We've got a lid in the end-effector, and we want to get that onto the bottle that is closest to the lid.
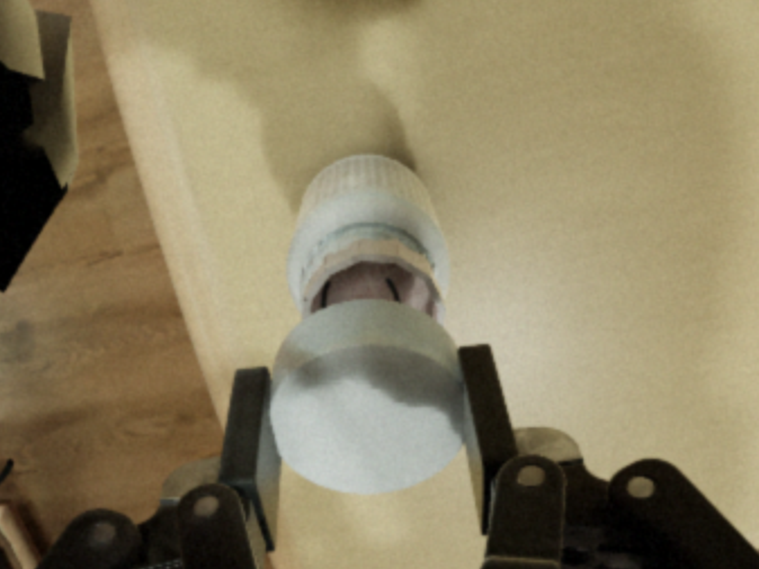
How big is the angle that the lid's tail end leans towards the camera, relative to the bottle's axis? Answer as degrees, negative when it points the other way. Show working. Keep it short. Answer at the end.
If it were straight, the lid would be seen about 29° from end-on
It's seen about 38° from end-on
Its tail end leans 38 - 29 = 9° away from the camera, so its leading end points towards the camera
Answer: -9
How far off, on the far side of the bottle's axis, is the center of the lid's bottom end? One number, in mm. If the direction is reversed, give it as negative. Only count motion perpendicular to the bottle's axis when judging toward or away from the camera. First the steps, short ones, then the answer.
Leading end at [367, 378], bottle at [373, 321]
Gap along the axis ≈ 25.2 mm
Pushed straight on, it lands at [366, 332]
Its miss has a component of 10.7 px away from the camera
Scale that way ≈ 3.45 px/mm
Offset = 10.7 / 3.45 = 3.1 mm
Answer: 3.1
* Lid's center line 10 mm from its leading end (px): [368, 406]
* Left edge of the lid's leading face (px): [273, 382]
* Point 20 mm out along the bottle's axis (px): [375, 356]
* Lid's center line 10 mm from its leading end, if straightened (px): [368, 400]
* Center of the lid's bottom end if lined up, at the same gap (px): [376, 366]
